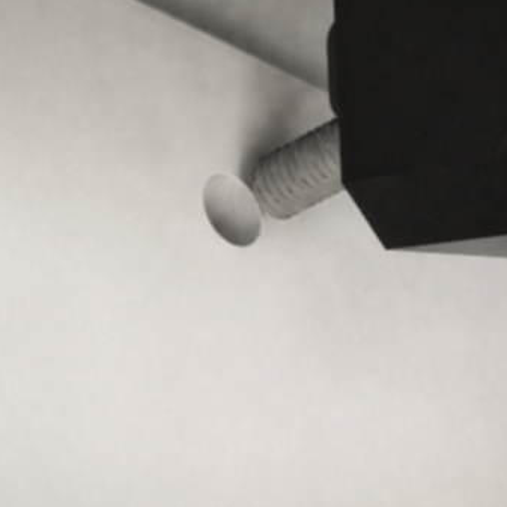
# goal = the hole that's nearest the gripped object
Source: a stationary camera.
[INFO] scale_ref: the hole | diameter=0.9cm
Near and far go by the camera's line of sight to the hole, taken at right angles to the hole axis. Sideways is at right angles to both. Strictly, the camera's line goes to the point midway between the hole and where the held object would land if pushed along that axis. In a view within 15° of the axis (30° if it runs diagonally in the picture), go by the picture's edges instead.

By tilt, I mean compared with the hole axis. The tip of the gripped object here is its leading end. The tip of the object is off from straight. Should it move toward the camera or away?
away

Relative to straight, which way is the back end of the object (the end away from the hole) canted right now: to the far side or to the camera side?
Far side

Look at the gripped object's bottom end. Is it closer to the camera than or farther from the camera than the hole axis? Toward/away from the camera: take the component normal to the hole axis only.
Farther

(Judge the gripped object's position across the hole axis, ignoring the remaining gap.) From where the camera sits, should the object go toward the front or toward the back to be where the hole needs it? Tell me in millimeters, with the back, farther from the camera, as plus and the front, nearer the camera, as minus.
-5.4 mm

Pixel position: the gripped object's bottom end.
(273, 188)

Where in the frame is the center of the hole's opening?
(233, 209)

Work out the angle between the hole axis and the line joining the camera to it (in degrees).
49.6°

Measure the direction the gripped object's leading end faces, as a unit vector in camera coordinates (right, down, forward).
[-0.70, 0.33, 0.64]

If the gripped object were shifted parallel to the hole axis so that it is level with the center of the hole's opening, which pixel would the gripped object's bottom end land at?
(259, 196)

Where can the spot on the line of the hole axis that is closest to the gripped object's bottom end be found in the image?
(246, 201)

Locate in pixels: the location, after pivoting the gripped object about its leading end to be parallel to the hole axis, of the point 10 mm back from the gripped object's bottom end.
(331, 156)

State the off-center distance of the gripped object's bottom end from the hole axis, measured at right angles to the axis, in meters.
0.0054 m
